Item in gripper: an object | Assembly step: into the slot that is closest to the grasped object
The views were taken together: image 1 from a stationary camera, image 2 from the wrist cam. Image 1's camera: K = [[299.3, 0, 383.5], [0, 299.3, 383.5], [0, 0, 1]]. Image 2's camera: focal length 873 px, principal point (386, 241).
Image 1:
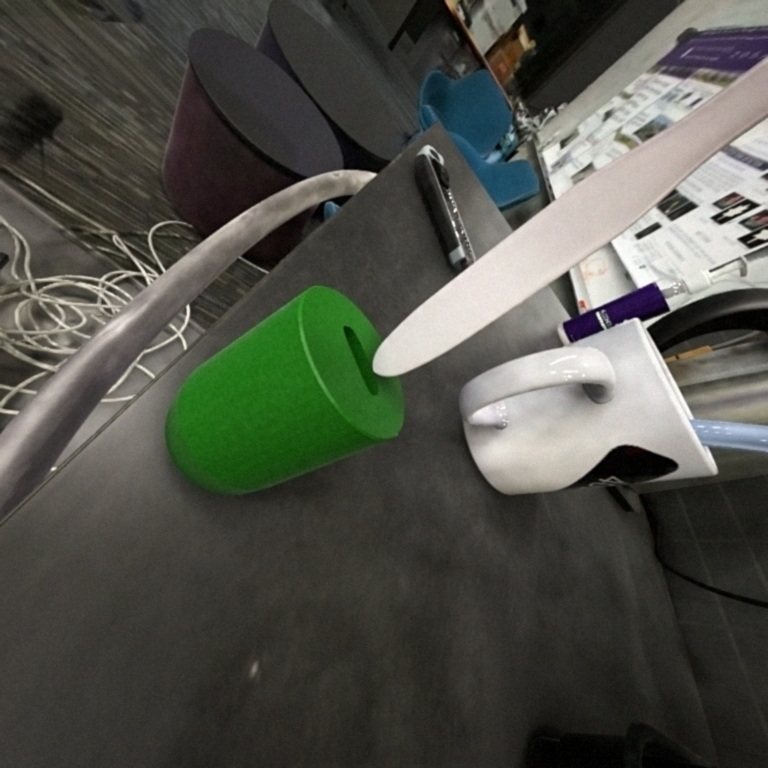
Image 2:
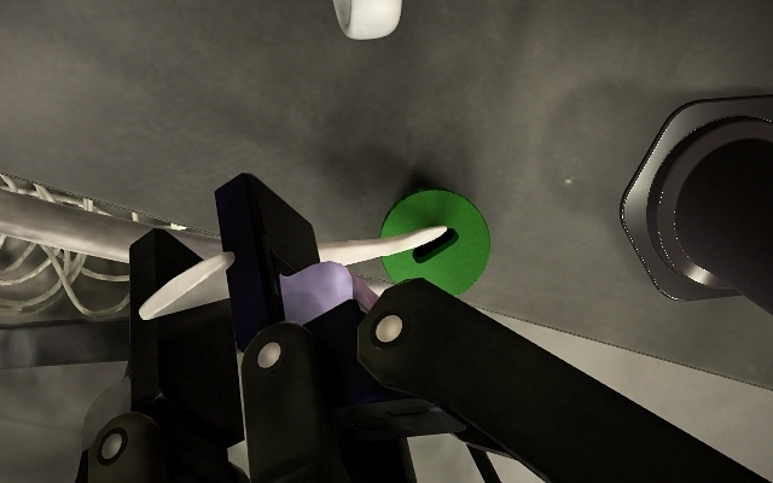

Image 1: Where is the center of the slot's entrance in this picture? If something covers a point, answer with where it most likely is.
(362, 360)

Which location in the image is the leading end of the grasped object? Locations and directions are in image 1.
(374, 371)

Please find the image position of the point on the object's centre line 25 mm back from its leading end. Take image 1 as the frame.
(452, 314)

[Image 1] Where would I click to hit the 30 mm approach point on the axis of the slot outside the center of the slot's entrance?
(467, 304)

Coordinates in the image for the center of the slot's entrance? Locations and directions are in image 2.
(434, 244)

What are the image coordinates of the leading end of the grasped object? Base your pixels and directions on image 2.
(438, 234)

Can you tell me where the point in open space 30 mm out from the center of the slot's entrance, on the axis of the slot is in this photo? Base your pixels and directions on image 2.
(436, 248)

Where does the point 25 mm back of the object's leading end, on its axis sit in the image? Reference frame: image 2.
(426, 236)

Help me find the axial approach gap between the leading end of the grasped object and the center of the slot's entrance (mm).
1.0 mm

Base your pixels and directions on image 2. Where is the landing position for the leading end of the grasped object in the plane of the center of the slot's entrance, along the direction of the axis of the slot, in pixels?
(438, 233)

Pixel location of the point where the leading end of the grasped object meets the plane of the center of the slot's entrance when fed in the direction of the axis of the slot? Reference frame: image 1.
(371, 372)

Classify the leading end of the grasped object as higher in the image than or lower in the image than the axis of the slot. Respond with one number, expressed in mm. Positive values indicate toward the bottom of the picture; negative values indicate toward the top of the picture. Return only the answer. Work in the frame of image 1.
+4.2

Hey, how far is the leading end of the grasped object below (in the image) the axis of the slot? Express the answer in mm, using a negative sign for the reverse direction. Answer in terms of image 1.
+4.2

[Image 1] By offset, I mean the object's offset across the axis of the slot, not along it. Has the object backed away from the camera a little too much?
Yes

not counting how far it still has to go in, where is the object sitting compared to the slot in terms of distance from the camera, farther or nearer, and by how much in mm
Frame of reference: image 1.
farther, 1.9 mm

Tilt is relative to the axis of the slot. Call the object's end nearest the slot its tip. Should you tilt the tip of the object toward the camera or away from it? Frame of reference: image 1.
away

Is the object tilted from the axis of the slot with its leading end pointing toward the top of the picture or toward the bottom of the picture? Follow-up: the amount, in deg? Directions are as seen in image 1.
down, 8.8 degrees

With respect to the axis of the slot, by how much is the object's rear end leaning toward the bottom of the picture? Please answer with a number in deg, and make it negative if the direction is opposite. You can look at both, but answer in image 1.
-8.8
